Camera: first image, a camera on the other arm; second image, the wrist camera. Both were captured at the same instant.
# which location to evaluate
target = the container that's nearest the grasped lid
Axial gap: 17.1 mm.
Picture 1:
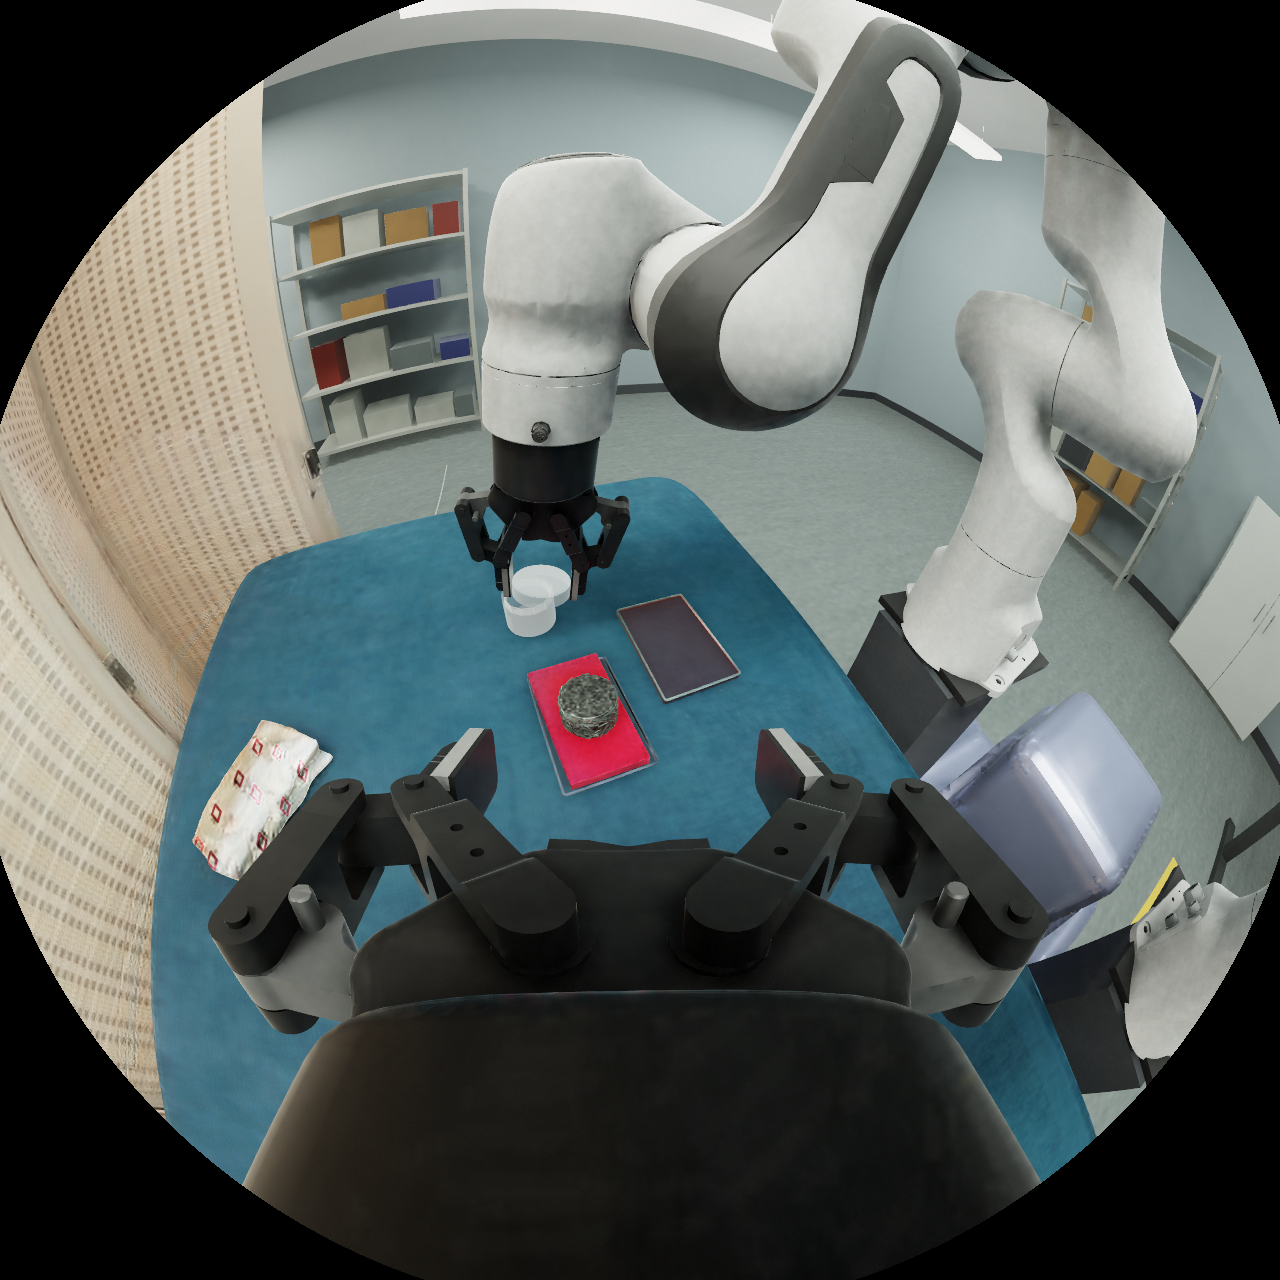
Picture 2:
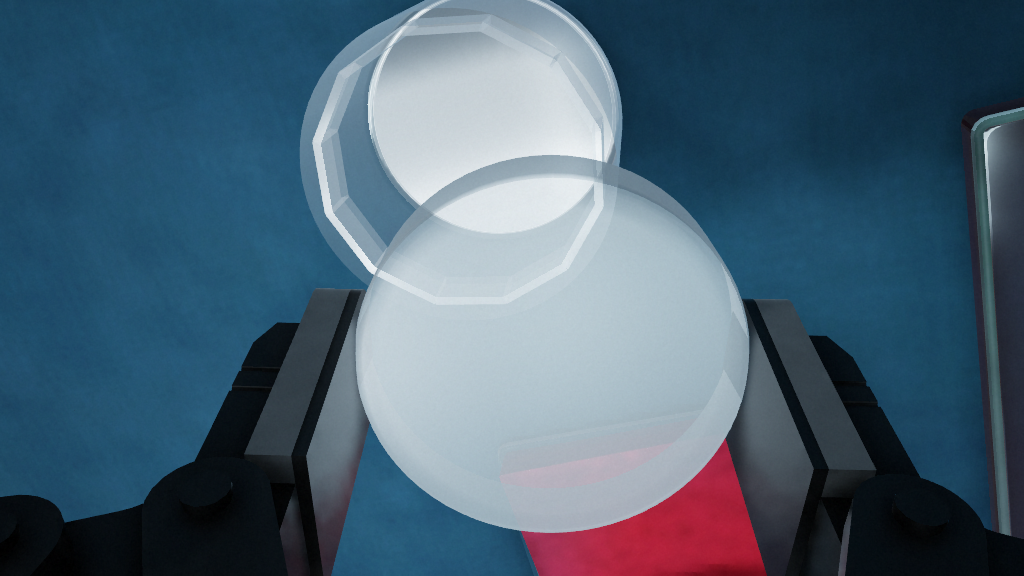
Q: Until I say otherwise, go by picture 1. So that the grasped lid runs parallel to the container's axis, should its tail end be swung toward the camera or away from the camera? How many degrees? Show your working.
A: Leading end at (541, 591)
10 mm back along its center line: (541, 582)
If it were straight, that would be at (540, 582)
The difference has a component of 0.4 px away from the camera
At about 0.68 px/mm, that's 0.4 / 0.68 = 0.6 mm
Its tail end leans asin(0.6 / 10) = 3° that way, so its leading end points toward the camera
So: Toward, 3°

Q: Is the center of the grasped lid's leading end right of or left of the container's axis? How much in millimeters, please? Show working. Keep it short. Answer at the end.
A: Leading end at (541, 591), container at (527, 593)
Gap along the axis ≈ 17.1 mm
Pushed straight on, it lands at (543, 605)
Its miss has a component of 14.0 px right
Scale that way ≈ 1.04 px/mm
Offset = 14.0 / 1.04 = 13.5 mm
So: Right, 13.5 mm

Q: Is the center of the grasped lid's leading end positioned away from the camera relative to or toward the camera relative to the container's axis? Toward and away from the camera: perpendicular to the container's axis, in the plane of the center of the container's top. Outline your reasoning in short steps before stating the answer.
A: Picture 1: leading end at (541, 591), container at (527, 593)
Picture 2: leading end at (549, 334), container at (457, 174)
Let g be the gap along the axis, d the offset away from picture 1's camera, and s the offset to the right in picture 1
s ≈ 13.5 mm
In picture 1 it looks -0.2 mm out along the axis: 0.78 g + 0.63 d - 0.01 s = -0.2
In picture 2 it looks 12.3 mm out along the axis: 0.36 g - 0.69 d - 0.63 s = 12.3
Solving: g = 17.1 mm, d = -21.2 mm
So: Toward

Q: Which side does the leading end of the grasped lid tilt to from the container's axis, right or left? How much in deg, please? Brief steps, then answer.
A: Leading end at (541, 591)
10 mm back along its center line: (541, 582)
If it were straight, that would be at (540, 582)
The difference has a component of 1.4 px right
At about 1.1 px/mm, that's 1.4 / 1.1 = 1.3 mm
Its tail end leans asin(1.3 / 10) = 7° that way, so its leading end points left
So: Left, 7°
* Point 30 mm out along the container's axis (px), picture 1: (523, 568)
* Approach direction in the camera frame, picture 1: [-0.03, 0.70, 0.72]
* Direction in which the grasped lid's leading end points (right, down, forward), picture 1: [-0.14, 0.75, 0.64]
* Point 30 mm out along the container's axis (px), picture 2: (412, 245)
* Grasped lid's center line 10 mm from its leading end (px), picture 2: (550, 363)
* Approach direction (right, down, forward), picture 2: [0.14, -0.42, 0.90]
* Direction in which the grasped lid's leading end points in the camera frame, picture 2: [0.02, -0.35, 0.93]
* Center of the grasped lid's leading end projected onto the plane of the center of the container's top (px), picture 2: (559, 286)

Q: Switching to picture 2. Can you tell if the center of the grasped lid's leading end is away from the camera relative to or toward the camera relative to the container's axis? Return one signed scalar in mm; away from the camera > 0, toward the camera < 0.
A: 11.9

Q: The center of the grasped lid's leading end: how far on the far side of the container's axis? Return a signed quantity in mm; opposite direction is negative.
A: 11.9
